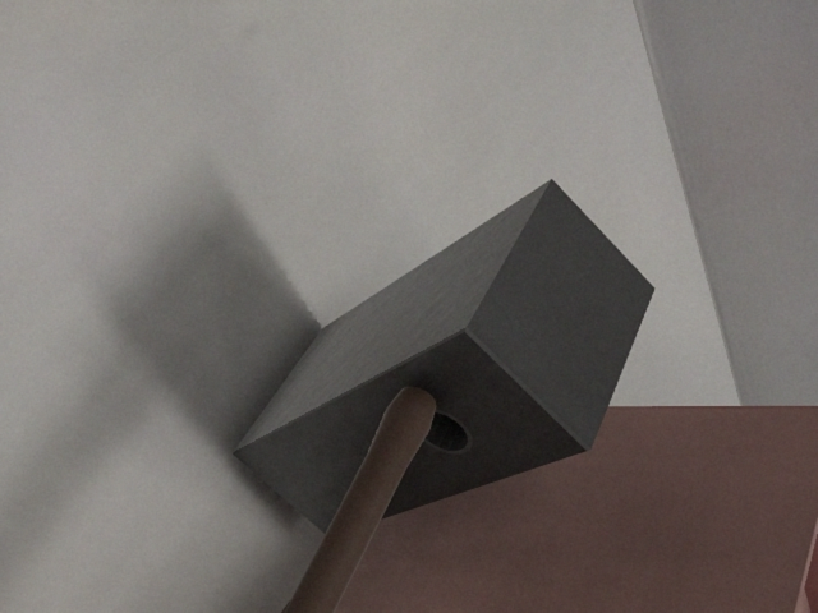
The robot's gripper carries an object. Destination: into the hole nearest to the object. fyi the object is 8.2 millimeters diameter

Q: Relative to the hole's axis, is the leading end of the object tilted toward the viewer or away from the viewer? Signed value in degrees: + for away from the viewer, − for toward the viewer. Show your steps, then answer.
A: Leading end at (418, 399)
30 mm back along its center line: (344, 542)
If it were straight, that would be at (338, 536)
The difference has a component of 1.6 px away from the viewer
At about 2.89 px/mm, that's 1.6 / 2.89 = 0.6 mm
Its back end leans asin(0.6 / 30) = 1° that way, so its leading end points toward the viewer
Answer: -1
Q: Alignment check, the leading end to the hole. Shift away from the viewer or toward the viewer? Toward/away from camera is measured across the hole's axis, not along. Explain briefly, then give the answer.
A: Leading end at (418, 399), hole at (442, 431)
Gap along the axis ≈ 1.5 mm
Pushed straight in, it lands at (421, 393)
Its miss has a component of 23.1 px toward the viewer
Scale that way ≈ 3.21 px/mm
Offset = 23.1 / 3.21 = 7.2 mm
Answer: away
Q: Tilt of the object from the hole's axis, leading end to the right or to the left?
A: left
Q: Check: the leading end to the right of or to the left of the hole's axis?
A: left
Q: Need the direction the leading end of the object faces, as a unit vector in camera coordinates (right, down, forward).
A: [0.39, -0.68, 0.63]
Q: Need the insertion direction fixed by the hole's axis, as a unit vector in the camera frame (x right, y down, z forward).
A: [0.42, -0.65, 0.64]
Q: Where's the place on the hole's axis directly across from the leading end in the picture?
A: (438, 437)
